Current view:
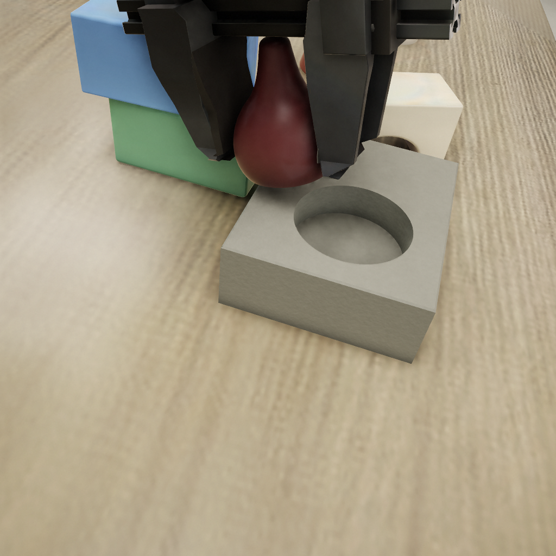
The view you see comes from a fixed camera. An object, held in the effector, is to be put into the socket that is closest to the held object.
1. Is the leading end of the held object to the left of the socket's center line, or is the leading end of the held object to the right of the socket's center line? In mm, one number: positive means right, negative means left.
-24

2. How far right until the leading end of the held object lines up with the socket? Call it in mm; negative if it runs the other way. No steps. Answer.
24

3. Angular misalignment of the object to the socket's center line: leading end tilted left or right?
right

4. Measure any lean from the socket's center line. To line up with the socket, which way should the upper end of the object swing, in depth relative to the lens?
Toward the lens

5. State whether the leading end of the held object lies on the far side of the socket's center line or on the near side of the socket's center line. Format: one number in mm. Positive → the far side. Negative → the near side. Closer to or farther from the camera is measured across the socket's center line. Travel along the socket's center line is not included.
11

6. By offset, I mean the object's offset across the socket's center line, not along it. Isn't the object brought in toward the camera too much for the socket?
No

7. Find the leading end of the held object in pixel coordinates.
x=288, y=168

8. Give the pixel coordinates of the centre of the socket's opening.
x=353, y=222

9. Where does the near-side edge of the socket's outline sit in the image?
x=348, y=262

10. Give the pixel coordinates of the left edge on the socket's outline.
x=294, y=210

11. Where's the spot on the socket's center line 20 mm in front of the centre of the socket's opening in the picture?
x=367, y=169

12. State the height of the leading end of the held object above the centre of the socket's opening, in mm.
8

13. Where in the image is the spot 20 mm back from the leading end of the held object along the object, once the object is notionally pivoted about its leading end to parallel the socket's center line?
x=296, y=112

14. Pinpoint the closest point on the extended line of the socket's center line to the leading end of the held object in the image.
x=358, y=201

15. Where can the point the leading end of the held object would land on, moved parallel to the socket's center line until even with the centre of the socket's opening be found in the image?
x=285, y=188

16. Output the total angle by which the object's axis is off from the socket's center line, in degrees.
15.8
